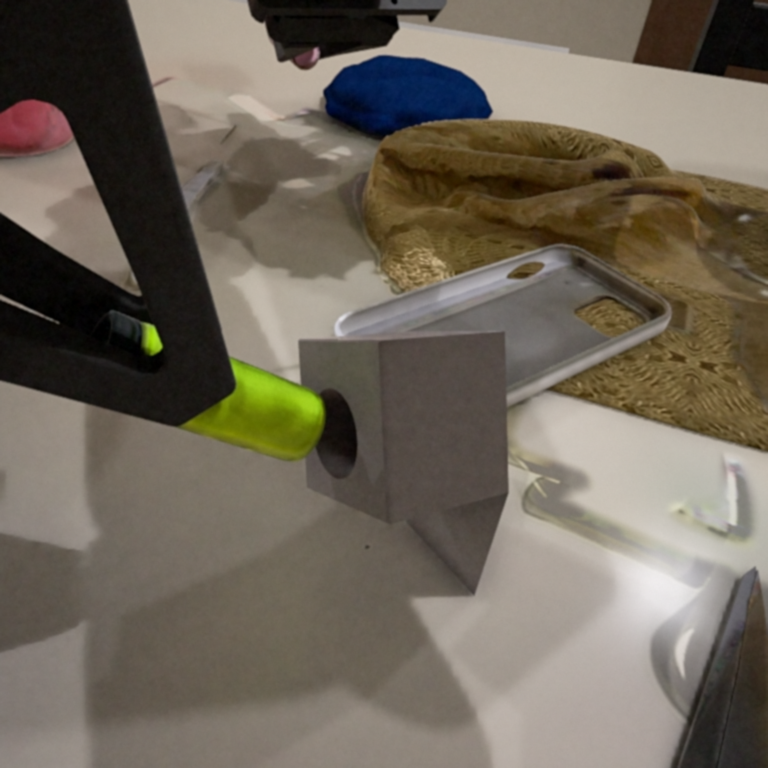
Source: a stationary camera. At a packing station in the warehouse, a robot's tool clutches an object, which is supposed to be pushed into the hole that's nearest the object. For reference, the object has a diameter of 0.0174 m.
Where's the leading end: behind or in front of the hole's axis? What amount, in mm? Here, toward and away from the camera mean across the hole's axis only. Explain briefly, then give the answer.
Leading end at (305, 427), hole at (333, 433)
Gap along the axis ≈ 7.4 mm
Pushed straight in, it lands at (333, 423)
Its miss has a component of 1.3 px toward the viewer
Scale that way ≈ 2.02 px/mm
Offset = 1.3 / 2.02 = 0.6 mm
=> in front, 0.6 mm

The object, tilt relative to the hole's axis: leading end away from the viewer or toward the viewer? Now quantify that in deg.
away, 9°

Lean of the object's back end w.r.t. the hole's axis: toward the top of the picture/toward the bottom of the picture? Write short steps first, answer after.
Leading end at (305, 427)
20 mm back along its center line: (228, 400)
If it were straight, that would be at (220, 440)
The difference has a component of 38.0 px toward the top of the picture
At about 4.73 px/mm, that's 38.0 / 4.73 = 8.0 mm
Its back end leans asin(8.0 / 20) = 24° that way, so its leading end points toward the bottom of the picture
=> up

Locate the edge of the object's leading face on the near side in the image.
(326, 425)

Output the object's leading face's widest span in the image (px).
74 px

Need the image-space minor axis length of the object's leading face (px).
38 px

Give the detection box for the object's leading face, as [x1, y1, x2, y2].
[283, 392, 328, 463]

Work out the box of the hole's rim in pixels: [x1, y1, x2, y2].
[312, 388, 357, 478]

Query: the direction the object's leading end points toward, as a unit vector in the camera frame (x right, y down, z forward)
[0.74, 0.33, 0.59]

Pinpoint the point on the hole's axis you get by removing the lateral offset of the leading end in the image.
(305, 438)

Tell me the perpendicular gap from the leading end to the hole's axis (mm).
2.6 mm
